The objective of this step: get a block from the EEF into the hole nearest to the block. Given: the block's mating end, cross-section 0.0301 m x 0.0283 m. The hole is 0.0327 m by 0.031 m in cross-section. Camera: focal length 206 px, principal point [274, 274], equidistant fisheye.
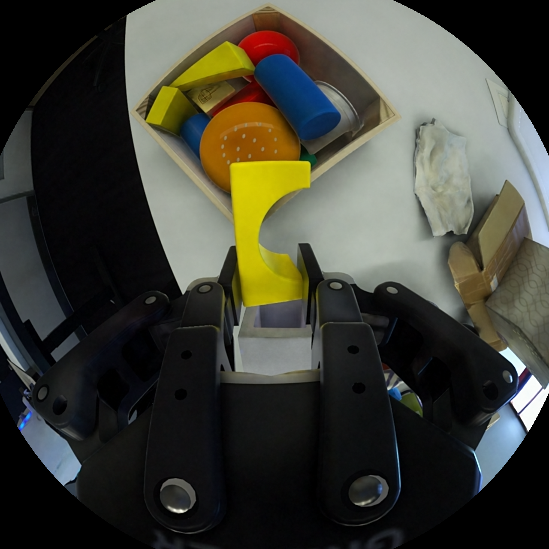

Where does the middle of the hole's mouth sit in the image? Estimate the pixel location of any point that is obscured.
[280, 312]

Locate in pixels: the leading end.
[268, 286]

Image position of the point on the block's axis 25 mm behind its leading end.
[266, 239]

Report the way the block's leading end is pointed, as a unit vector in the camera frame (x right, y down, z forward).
[0.02, 0.86, 0.51]

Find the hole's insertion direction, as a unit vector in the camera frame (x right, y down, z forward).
[0.02, 0.91, 0.40]

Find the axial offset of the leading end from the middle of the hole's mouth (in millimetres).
27.5

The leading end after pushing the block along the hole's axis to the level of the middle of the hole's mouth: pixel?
[270, 328]

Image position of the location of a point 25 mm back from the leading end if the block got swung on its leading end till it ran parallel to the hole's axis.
[266, 238]

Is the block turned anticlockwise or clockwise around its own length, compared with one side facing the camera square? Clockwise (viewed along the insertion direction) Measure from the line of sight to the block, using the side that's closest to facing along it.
Anticlockwise

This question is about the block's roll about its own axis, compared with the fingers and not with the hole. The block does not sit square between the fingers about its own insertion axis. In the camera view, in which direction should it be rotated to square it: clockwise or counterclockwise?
Clockwise

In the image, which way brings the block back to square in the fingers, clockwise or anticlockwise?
clockwise

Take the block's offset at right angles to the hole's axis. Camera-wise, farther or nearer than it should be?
Nearer

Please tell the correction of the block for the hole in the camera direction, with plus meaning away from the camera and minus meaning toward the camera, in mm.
+16.7 mm

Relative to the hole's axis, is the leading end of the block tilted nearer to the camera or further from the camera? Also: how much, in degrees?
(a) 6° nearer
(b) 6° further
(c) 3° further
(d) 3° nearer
b

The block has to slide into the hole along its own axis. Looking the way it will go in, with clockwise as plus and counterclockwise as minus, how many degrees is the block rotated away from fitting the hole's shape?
-15°

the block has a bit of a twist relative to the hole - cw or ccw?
ccw

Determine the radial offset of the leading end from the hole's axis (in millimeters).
17.9
